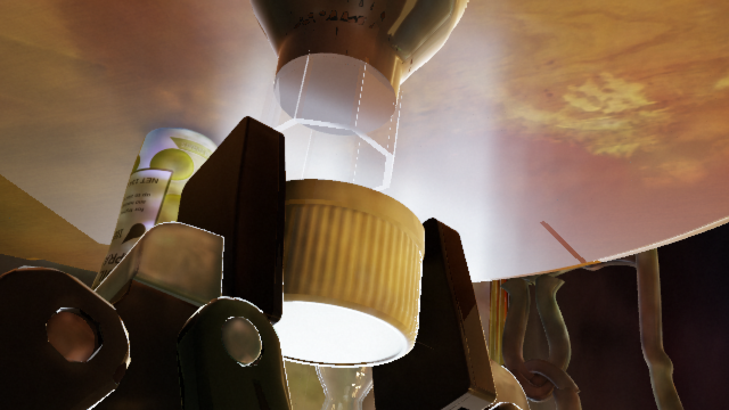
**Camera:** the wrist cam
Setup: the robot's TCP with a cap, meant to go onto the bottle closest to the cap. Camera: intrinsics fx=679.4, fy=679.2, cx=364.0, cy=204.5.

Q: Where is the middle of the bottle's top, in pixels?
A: [323, 163]

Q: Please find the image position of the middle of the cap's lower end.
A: [330, 230]

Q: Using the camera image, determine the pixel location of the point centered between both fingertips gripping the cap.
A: [325, 205]

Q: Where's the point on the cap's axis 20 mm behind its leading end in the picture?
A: [315, 337]

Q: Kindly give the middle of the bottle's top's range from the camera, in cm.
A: 13.1 cm

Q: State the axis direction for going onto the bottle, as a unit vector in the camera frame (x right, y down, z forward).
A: [0.12, -0.85, 0.51]

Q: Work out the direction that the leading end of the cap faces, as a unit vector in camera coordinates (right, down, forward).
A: [0.10, -0.85, 0.51]

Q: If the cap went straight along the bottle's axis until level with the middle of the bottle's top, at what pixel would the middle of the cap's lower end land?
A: [342, 159]

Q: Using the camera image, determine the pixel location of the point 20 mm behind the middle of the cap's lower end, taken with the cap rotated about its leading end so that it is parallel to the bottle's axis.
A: [313, 337]

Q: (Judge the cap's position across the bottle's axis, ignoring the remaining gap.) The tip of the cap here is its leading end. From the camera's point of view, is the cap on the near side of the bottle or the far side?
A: The near side.

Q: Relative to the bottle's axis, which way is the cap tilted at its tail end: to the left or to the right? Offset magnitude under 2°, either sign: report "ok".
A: ok

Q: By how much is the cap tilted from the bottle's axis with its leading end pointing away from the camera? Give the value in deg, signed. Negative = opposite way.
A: 0

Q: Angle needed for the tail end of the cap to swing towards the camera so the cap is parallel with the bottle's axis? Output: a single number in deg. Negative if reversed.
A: 0
